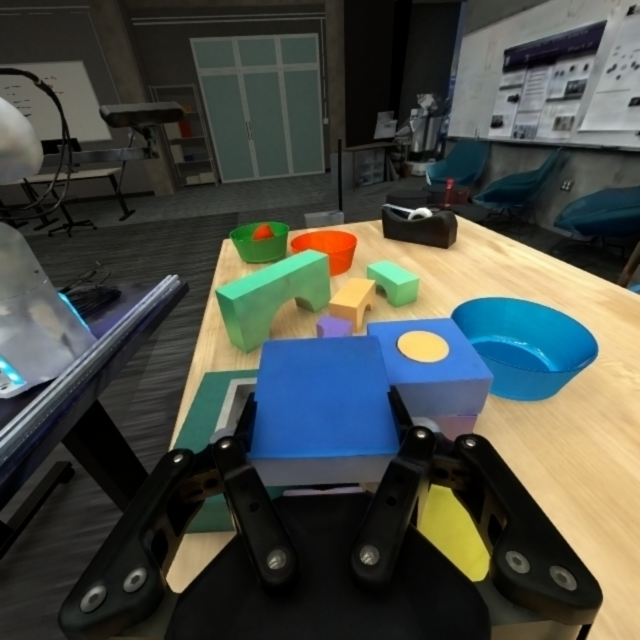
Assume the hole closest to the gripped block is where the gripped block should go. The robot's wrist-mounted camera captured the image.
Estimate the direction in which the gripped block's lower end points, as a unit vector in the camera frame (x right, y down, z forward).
[0.05, 0.73, 0.68]
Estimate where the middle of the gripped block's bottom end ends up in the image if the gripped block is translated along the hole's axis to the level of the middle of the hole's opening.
(326, 445)
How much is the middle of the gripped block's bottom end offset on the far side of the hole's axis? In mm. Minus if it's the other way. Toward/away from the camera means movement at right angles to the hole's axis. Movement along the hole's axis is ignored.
-29.3
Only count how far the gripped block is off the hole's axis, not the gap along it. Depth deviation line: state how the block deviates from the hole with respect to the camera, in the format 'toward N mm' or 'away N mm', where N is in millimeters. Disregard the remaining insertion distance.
toward 29.3 mm
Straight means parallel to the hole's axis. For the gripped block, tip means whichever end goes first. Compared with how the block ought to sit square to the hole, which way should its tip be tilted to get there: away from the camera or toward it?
Toward it
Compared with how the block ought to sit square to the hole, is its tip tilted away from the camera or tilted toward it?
Away from the camera
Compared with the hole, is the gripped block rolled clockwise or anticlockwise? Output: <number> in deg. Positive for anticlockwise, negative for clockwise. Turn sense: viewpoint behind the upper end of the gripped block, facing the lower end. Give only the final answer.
0
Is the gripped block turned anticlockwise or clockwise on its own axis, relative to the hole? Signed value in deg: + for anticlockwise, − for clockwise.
0
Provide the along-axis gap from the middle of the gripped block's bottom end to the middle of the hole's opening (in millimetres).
27.4 mm
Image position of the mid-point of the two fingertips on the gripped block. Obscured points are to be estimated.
(323, 393)
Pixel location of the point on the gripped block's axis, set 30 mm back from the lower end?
(322, 393)
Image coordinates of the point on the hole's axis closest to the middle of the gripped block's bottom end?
(273, 395)
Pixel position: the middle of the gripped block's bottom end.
(324, 420)
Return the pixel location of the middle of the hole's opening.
(278, 420)
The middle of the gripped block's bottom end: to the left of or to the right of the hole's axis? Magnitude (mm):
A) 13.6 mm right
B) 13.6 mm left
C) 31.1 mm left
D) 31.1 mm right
D
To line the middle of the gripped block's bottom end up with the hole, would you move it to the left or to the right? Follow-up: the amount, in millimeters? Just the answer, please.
left, 31.1 mm
